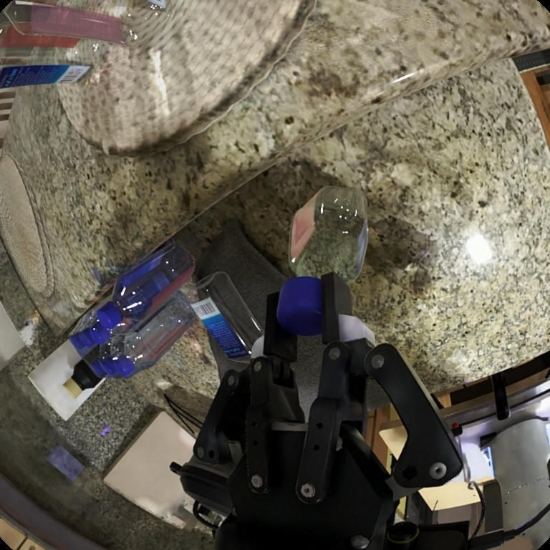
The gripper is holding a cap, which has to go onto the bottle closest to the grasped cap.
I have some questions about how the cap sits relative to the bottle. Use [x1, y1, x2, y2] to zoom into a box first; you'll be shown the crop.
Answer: [250, 220, 380, 350]
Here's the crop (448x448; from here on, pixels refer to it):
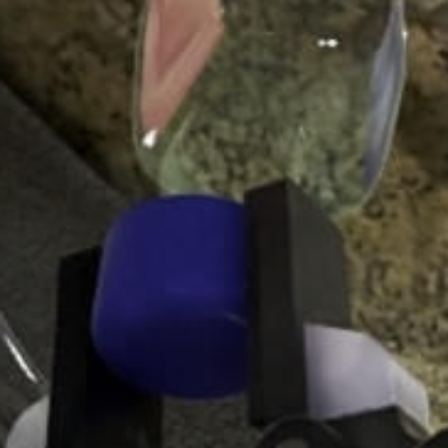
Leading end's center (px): (200, 257)
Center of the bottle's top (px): (226, 187)
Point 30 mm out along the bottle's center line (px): (190, 274)
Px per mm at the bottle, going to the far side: 4.8
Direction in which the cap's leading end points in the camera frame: [0.17, -0.73, 0.66]
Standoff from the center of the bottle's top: 21.6 mm
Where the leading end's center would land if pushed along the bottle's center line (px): (225, 196)
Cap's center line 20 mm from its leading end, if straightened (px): (170, 328)
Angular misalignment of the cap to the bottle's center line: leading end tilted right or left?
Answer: Left
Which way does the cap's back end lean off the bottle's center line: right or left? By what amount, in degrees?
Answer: Right, 13°
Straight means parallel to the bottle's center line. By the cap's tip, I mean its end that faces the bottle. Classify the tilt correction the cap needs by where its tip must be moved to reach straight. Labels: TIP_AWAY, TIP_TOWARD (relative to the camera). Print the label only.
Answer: TIP_AWAY
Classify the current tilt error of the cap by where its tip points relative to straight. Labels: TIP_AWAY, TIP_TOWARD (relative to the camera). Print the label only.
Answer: TIP_TOWARD
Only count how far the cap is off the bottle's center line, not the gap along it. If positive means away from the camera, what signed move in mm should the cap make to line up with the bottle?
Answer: -1.9 mm
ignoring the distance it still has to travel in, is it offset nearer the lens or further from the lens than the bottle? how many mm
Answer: further from the lens, 1.9 mm
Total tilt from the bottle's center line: 21°
